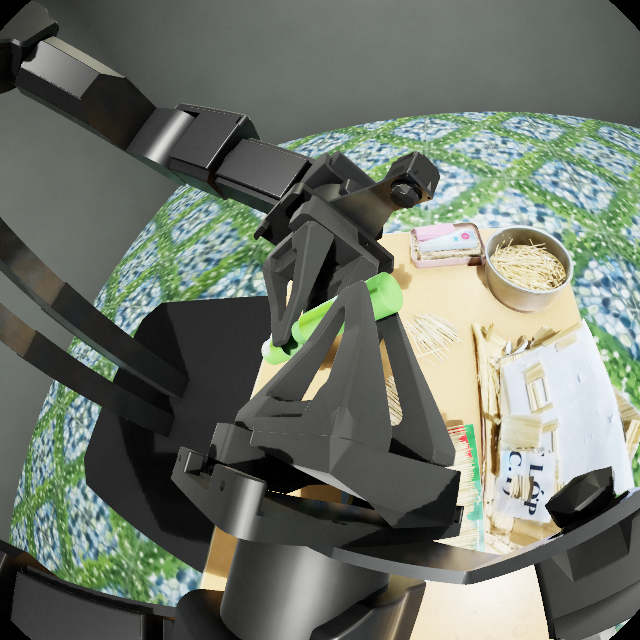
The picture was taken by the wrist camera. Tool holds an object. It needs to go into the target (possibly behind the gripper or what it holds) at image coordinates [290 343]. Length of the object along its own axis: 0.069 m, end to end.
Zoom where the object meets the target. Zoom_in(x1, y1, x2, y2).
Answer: zoom_in(240, 280, 340, 380)
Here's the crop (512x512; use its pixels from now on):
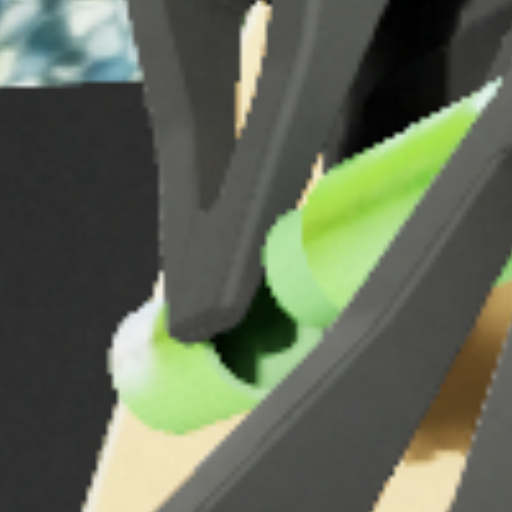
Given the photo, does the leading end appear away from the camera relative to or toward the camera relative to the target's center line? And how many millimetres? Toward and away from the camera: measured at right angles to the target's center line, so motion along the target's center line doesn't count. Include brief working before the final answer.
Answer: Leading end at (316, 269), target at (260, 327)
Gap along the axis ≈ 18.1 mm
Pushed straight in, it lands at (236, 308)
Its miss has a component of 13.7 px toward the camera
Scale that way ≈ 6.36 px/mm
Offset = 13.7 / 6.36 = 2.2 mm
Final answer: 2.2 mm toward
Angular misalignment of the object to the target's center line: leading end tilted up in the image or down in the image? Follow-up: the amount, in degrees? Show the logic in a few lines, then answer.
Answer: Leading end at (316, 269)
10 mm back along its center line: (367, 245)
If it were straight, that would be at (366, 244)
The difference has a component of 1.3 px down in the image
At about 8.88 px/mm, that's 1.3 / 8.88 = 0.1 mm
Its rear end leans asin(0.1 / 10) = 1° that way, so its leading end points up in the image
Final answer: 1 degree up
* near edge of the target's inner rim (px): (213, 350)
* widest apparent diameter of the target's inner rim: 126 px
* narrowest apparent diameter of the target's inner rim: 101 px
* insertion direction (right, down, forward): [-0.61, 0.31, 0.73]
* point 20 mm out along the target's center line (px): (351, 285)
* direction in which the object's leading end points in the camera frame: [-0.63, 0.30, 0.72]
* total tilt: 1 degree
